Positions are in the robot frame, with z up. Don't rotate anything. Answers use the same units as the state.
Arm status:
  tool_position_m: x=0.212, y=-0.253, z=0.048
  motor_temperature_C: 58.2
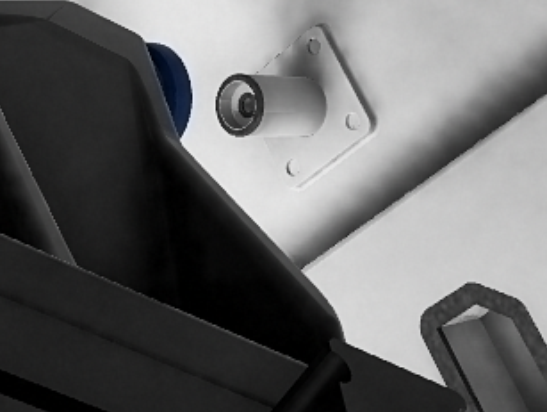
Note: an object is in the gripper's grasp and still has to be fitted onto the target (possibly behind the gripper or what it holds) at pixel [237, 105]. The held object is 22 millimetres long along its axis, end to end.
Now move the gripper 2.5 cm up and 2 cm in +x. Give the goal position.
x=0.232, y=-0.253, z=0.073
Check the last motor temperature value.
58.2 C
